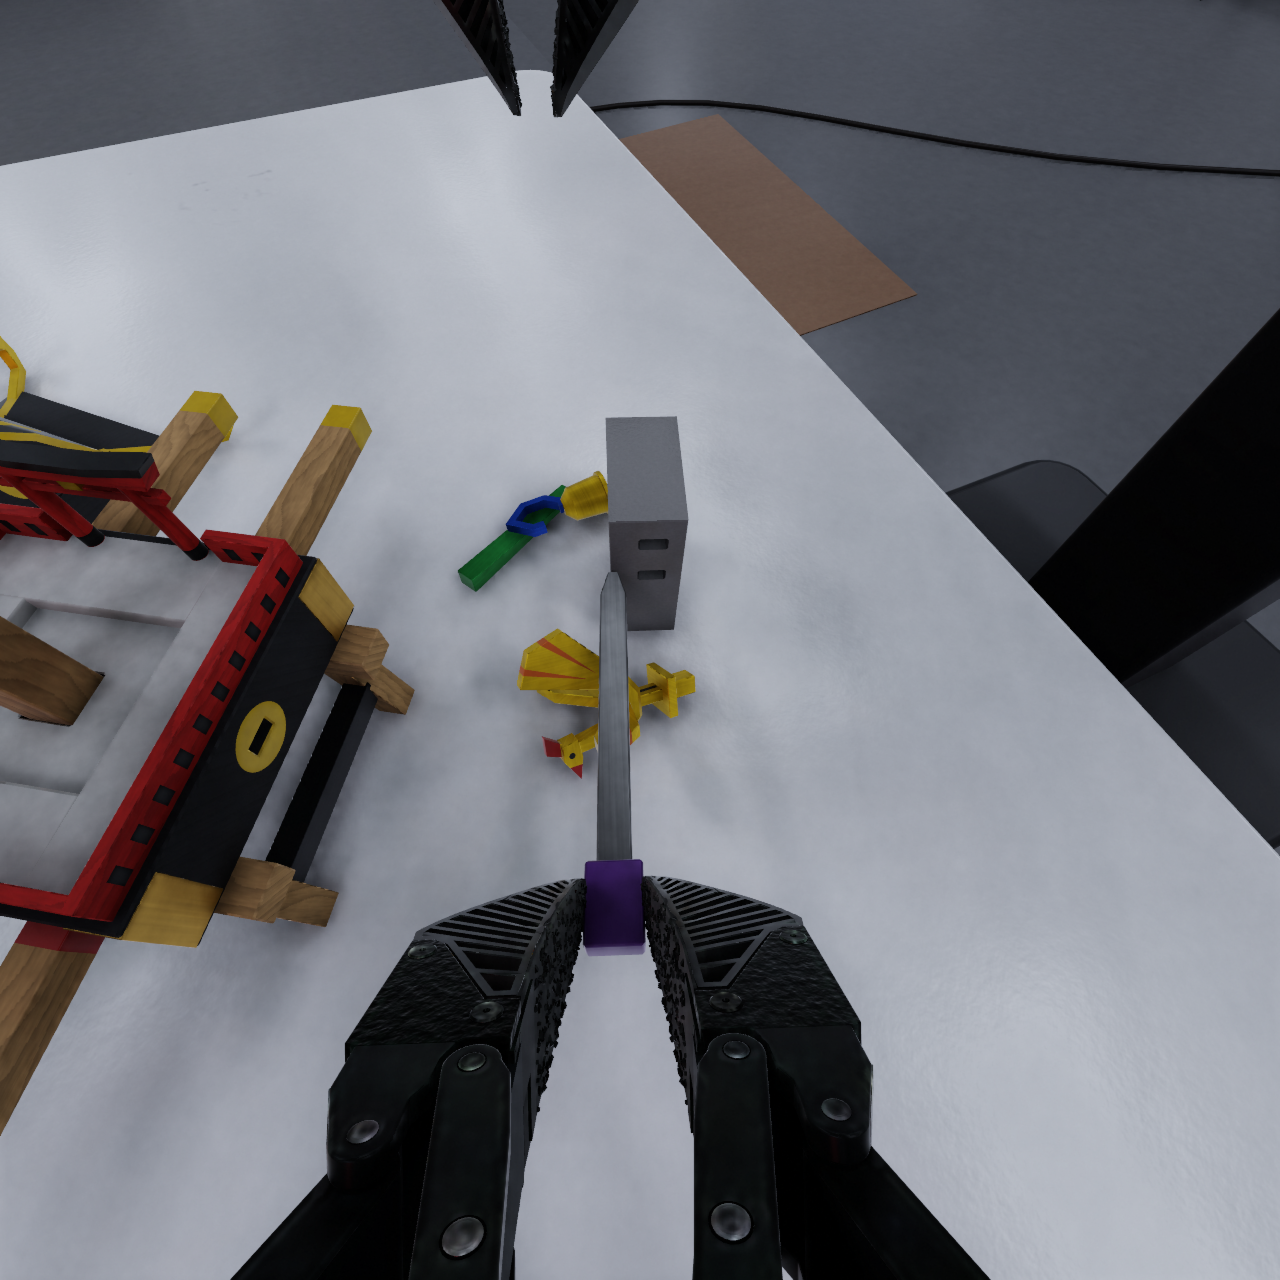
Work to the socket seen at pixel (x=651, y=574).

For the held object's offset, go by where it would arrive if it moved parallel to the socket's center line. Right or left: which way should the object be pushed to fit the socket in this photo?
It should be pushed to the right.
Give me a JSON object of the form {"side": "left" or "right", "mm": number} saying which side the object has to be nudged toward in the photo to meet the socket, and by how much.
{"side": "right", "mm": 15.2}
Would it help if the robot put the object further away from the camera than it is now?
Yes
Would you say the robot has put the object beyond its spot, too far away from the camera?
No
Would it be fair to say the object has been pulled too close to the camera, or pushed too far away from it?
pulled
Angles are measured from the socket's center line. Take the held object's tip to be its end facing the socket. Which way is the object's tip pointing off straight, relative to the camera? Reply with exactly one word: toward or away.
away
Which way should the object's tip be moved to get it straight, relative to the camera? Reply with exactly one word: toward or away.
toward
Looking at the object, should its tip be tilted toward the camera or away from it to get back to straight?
toward
